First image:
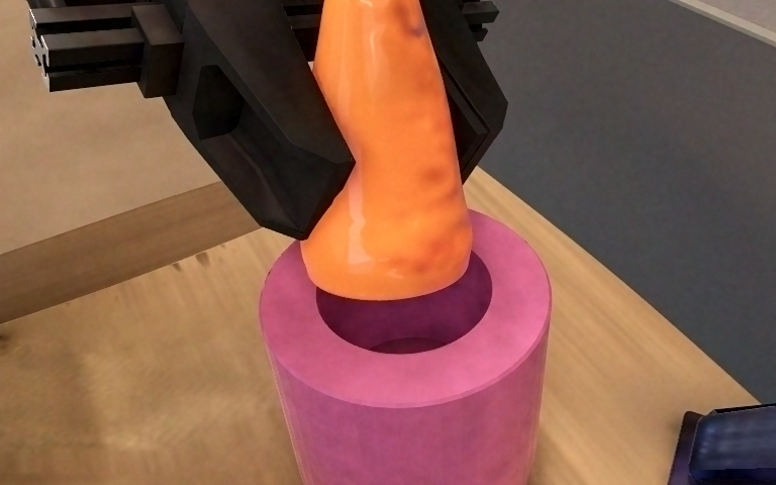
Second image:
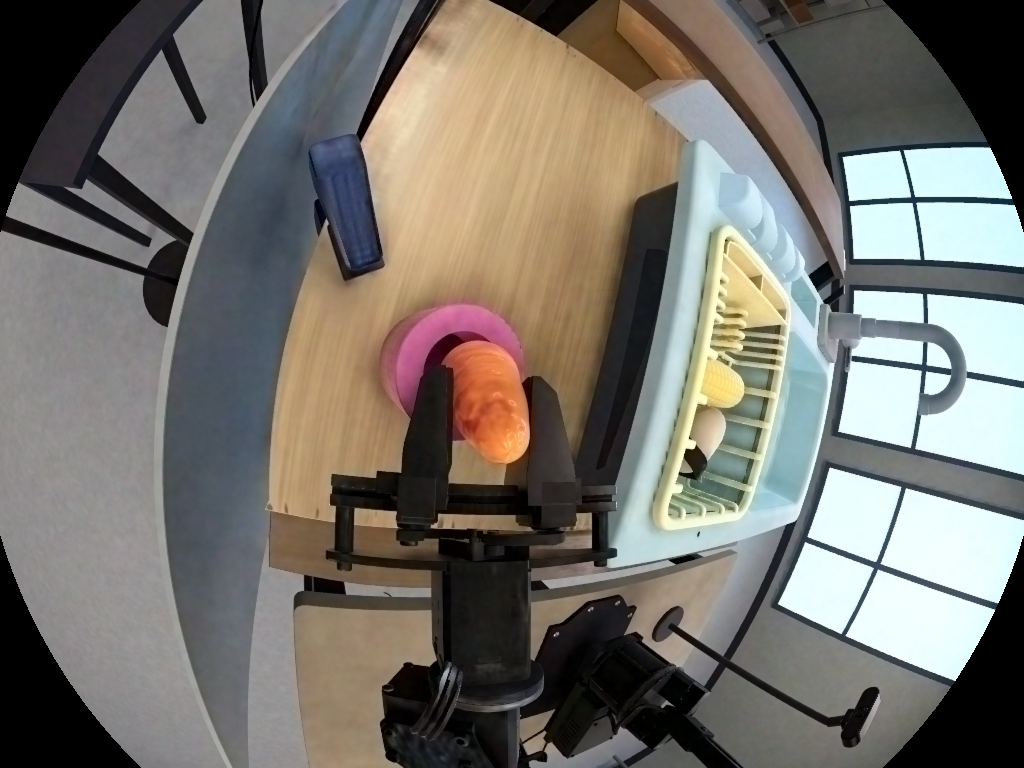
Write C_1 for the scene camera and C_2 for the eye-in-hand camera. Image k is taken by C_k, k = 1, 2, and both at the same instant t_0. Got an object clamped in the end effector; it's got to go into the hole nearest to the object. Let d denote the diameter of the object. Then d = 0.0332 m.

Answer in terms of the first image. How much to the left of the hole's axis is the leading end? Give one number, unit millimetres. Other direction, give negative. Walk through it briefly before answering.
Leading end at (388, 270), hole at (403, 286)
Gap along the axis ≈ 5.9 mm
Pushed straight in, it lands at (390, 292)
Its miss has a component of 13.5 px left
Scale that way ≈ 4.92 px/mm
Offset = 13.5 / 4.92 = 2.7 mm
So: 2.7
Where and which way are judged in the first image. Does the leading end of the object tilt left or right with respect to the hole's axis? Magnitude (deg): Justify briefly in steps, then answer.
Leading end at (388, 270)
30 mm back along its center line: (378, 119)
If it were straight, that would be at (376, 140)
The difference has a component of 3.7 px right
At about 5.68 px/mm, that's 3.7 / 5.68 = 0.7 mm
Its back end leans asin(0.7 / 30) = 1° that way, so its leading end points left
So: 1 deg left
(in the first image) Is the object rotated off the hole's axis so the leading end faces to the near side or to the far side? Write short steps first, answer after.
If it were straight, the object would be seen about 48° from end-on
It's seen about 67° from end-on
Its back end leans 67 - 48 = 19° to the far side, so its leading end points to the near side
So: near side
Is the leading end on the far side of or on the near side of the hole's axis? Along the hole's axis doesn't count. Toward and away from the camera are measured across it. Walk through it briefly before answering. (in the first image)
The first image: leading end at (388, 270), hole at (403, 286)
The second image: leading end at (475, 376), hole at (464, 373)
Let g be the gap along the axis, d the offset away from the first image's camera, and s the offset to the right in the first image
s ≈ -2.7 mm
In the first image it looks 3.4 mm out along the axis: 0.72 g + 0.69 d + 0.01 s = 3.4
In the second image it looks -0.1 mm across the axis (down is positive): 0.93 d - 0.37 s = -0.1
Solving: g = 5.9 mm, d = -1.2 mm
So: near side
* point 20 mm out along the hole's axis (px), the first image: (397, 208)
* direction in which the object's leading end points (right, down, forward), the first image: [0.06, 0.93, 0.36]
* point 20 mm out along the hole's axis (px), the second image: (482, 379)
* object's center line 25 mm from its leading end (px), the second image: (486, 401)
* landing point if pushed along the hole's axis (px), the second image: (470, 375)
